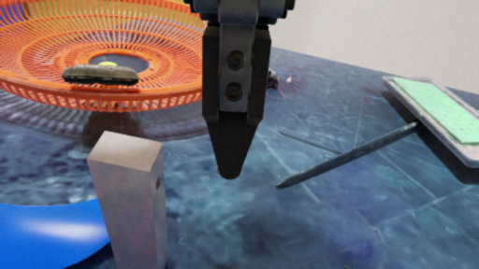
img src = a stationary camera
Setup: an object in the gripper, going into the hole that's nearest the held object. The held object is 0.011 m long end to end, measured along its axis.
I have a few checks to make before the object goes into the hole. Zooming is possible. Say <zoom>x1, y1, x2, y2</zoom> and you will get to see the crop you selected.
<zoom>120, 100, 260, 240</zoom>
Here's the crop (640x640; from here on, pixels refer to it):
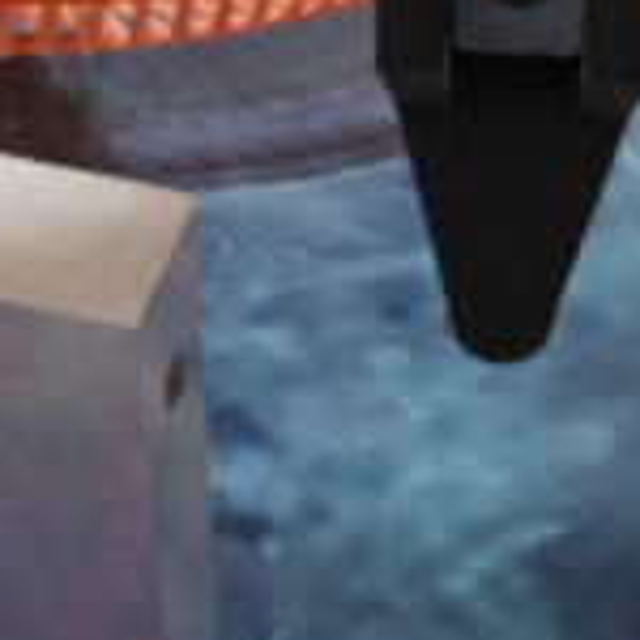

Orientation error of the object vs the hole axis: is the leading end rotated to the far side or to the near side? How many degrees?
1° to the near side
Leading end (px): [438, 306]
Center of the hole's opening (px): [177, 373]
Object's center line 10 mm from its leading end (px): [547, 332]
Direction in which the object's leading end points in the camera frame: [-0.97, -0.23, 0.02]
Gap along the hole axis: 21.9 mm
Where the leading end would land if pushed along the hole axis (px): [200, 257]
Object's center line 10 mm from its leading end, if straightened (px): [548, 329]
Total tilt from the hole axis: 2°
